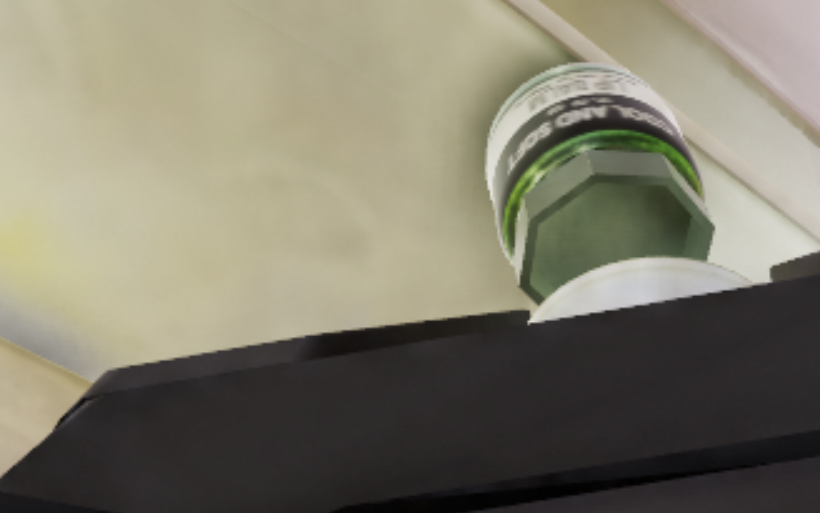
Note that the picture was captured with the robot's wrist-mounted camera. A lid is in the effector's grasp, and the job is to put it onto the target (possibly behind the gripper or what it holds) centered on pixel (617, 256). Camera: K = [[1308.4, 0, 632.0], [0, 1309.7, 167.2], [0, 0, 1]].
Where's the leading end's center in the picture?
(653, 355)
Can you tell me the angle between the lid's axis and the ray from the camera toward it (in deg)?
47 deg
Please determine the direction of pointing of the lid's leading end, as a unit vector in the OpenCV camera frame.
[-0.06, -0.62, 0.78]
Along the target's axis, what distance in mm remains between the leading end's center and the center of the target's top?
21.6 mm
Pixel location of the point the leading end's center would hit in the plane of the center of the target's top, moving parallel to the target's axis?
(619, 254)
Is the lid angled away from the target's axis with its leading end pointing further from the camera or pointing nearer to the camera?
nearer
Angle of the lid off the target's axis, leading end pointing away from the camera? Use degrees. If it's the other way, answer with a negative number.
-5
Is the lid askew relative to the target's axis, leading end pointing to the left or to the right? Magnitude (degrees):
right, 10 deg
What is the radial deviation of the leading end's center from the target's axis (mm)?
0.4 mm
